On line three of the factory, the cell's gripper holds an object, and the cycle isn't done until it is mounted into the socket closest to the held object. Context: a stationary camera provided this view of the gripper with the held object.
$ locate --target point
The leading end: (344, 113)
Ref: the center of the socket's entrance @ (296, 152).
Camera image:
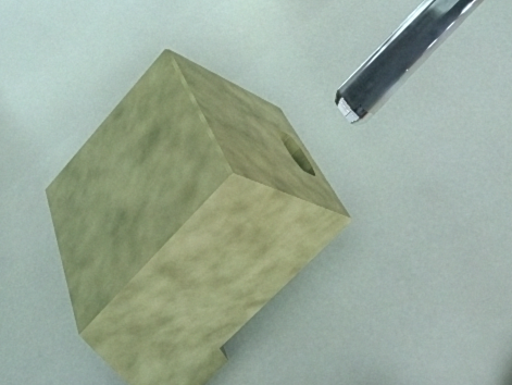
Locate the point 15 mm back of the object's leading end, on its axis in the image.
(392, 64)
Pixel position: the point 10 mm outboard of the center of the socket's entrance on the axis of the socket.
(326, 120)
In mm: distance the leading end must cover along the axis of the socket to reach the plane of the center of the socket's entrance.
13.8 mm
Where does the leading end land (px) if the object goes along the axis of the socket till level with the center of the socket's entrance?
(302, 156)
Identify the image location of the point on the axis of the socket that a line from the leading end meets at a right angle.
(338, 108)
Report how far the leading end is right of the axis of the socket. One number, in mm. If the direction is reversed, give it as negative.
1.6
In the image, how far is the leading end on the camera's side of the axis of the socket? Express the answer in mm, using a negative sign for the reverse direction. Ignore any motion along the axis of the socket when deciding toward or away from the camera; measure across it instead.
-0.9
